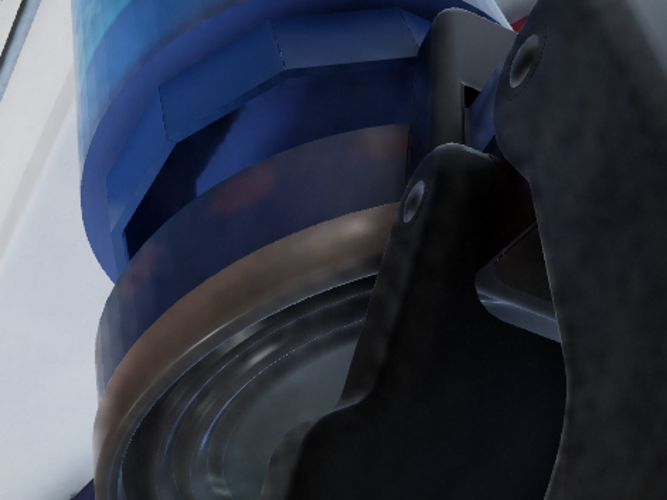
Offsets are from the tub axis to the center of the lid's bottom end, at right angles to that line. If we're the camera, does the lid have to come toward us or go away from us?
toward us
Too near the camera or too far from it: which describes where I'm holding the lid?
Too far from it.
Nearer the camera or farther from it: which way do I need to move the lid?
Nearer the camera.
